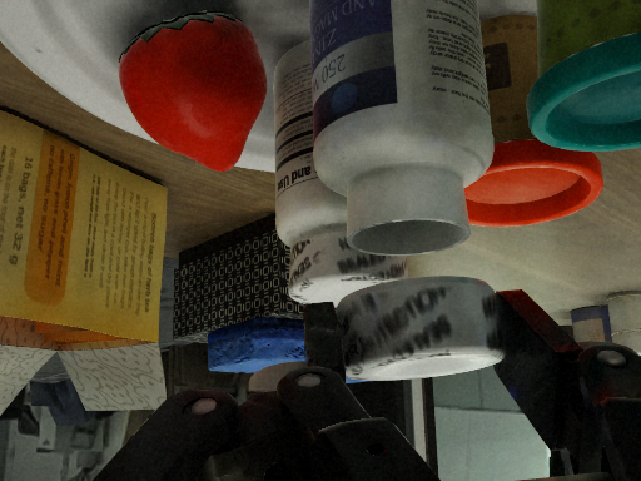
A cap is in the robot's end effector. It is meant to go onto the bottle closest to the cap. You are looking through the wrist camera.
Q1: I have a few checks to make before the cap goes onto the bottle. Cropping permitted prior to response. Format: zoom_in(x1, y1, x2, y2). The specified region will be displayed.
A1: zoom_in(300, 170, 550, 420)
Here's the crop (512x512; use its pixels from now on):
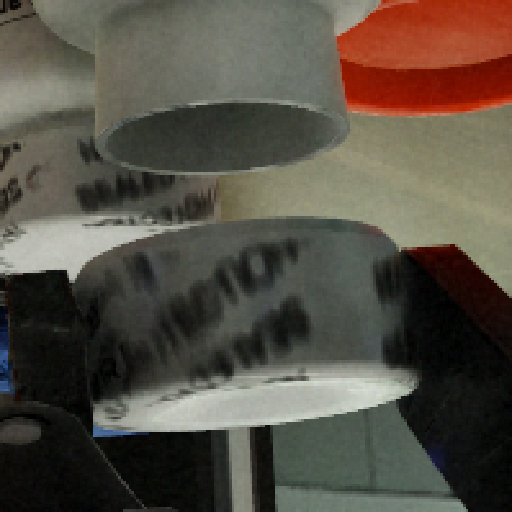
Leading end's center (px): [232, 258]
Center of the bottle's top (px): [220, 141]
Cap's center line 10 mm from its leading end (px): [243, 341]
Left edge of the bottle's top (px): [93, 149]
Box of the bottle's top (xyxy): [95, 100, 349, 176]
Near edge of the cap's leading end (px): [229, 217]
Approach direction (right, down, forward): [-0.02, -0.95, 0.30]
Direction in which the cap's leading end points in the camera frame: [-0.08, -0.95, 0.31]
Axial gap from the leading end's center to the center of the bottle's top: 14.6 mm
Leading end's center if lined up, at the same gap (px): [227, 258]
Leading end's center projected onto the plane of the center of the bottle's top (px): [224, 140]
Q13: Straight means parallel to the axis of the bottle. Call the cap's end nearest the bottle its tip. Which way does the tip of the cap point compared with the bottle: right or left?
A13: Left
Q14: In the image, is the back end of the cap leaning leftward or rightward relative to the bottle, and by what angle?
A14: Rightward, 4°
